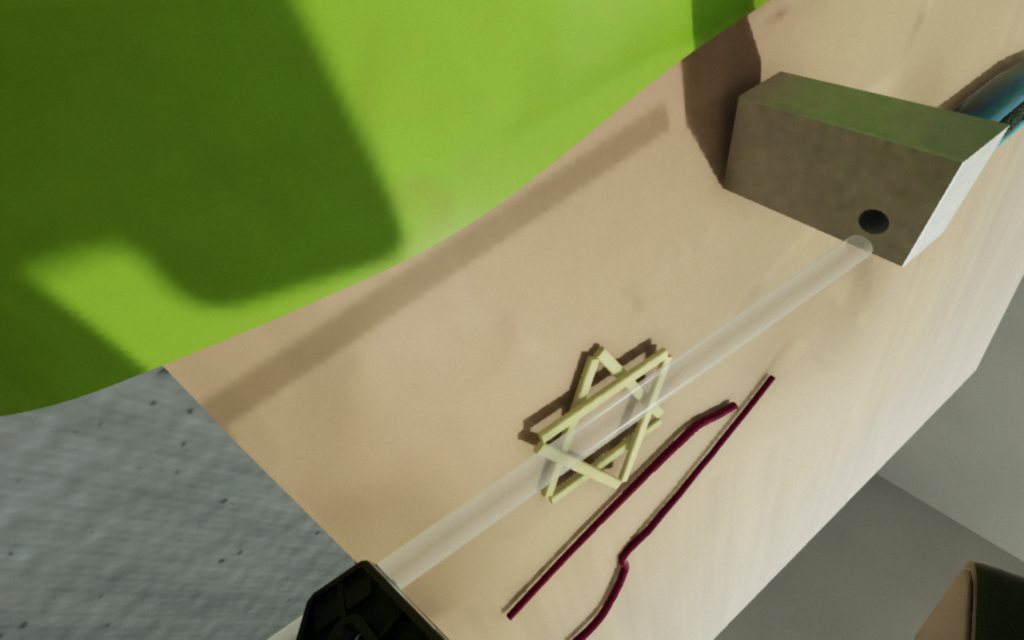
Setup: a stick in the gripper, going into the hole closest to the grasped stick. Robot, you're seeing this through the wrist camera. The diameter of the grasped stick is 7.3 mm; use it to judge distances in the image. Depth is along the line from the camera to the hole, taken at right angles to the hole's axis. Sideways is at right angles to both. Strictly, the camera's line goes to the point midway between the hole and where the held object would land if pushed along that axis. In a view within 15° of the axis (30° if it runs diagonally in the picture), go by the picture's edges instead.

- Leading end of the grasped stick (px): (859, 246)
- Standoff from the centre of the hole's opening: 10.9 mm

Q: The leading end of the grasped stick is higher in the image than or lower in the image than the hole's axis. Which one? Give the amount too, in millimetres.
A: Lower, 2.8 mm

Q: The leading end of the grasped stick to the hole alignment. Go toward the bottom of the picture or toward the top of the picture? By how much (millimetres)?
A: Up, 2.8 mm
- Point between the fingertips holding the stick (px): (357, 594)

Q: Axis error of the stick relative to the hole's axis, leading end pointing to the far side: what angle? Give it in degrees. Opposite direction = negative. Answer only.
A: -3
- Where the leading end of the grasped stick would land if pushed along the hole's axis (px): (881, 228)

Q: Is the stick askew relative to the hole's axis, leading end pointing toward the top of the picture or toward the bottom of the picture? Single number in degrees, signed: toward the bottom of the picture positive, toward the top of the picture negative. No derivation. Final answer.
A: 3

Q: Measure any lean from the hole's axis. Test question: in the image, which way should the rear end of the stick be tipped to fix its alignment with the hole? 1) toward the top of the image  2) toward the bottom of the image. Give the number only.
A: 2
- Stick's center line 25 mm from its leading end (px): (797, 290)
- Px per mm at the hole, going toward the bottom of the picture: 3.7
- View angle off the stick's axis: 43°
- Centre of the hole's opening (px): (873, 222)
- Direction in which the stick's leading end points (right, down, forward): [0.83, -0.51, 0.21]
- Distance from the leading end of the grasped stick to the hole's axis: 2.8 mm
